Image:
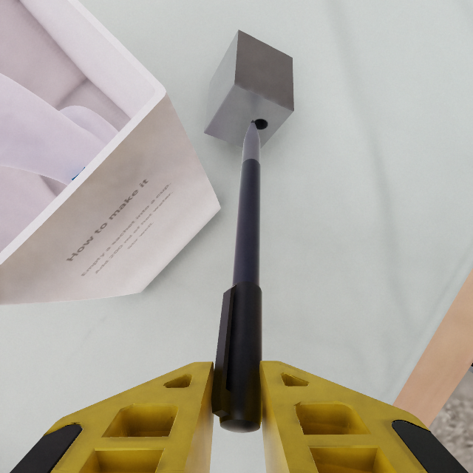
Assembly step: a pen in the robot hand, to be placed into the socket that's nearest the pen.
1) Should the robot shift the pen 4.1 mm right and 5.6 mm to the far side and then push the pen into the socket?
Not yet. Swing the pen's back end 17.5 degrees to the far side, pivoting on its leading end. Then make that move, and push it straight in.
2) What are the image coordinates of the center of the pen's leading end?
(252, 120)
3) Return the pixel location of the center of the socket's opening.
(260, 124)
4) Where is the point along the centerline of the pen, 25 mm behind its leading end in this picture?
(251, 146)
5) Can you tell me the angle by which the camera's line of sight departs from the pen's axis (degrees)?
27.9
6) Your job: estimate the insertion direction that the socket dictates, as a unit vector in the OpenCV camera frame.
[0.05, -0.89, 0.45]
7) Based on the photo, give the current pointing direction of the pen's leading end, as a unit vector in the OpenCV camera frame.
[0.06, -0.71, 0.70]
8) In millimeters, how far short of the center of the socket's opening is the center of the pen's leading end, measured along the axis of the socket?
2.9 mm
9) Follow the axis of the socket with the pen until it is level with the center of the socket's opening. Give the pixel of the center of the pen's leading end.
(253, 116)
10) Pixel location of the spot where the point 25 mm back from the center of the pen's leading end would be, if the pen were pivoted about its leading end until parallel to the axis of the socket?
(251, 158)
